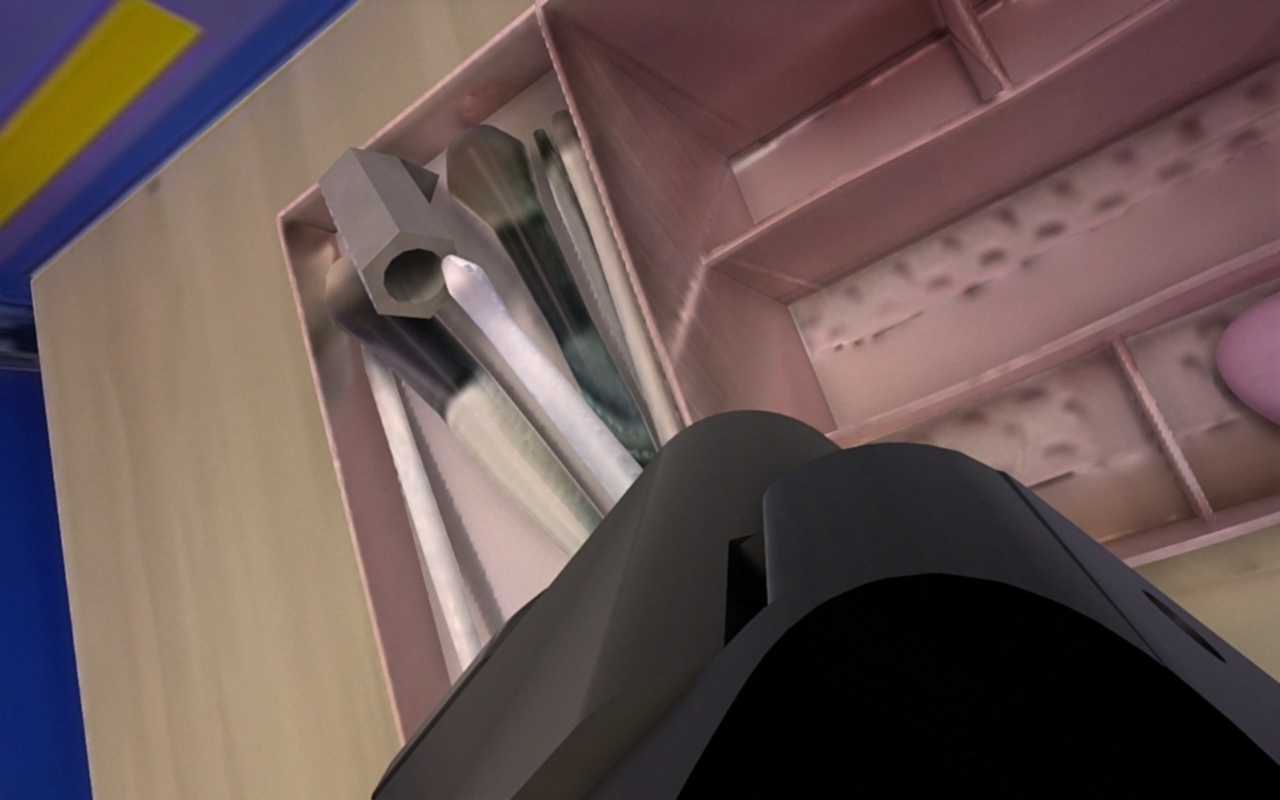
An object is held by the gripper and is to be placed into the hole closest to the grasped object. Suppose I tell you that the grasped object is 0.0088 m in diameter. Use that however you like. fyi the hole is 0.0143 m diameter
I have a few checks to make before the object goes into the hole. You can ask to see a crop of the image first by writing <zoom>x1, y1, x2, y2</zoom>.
<zoom>340, 160, 530, 350</zoom>
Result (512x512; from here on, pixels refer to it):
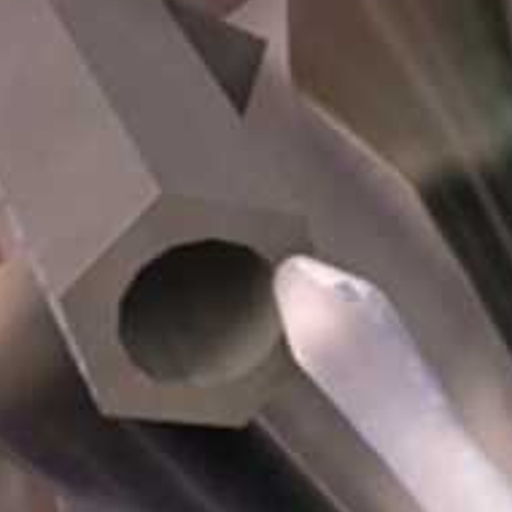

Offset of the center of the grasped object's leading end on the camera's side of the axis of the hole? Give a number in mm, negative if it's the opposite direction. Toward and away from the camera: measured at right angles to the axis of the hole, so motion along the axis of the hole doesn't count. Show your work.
Leading end at (295, 275), hole at (203, 315)
Gap along the axis ≈ 3.2 mm
Pushed straight in, it lands at (283, 257)
Its miss has a component of 11.3 px closer to the camera
Scale that way ≈ 10.4 px/mm
Offset = 11.3 / 10.4 = 1.1 mm
Final answer: 1.1

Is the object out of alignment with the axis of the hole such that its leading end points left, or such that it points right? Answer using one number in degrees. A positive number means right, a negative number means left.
-4

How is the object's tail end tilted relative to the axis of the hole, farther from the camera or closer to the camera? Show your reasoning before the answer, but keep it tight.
If it were straight, the object would be seen about 33° from end-on
It's seen about 43° from end-on
Its tail end leans 43 - 33 = 10° farther from the camera, so its leading end points closer to the camera
Final answer: Farther

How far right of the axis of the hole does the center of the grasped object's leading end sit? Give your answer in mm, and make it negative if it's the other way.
8.2

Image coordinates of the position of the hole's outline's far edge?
(242, 376)

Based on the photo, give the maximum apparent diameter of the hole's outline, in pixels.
173 px

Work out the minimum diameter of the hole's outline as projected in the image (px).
145 px

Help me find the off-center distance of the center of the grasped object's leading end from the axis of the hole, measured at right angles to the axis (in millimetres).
8.2 mm
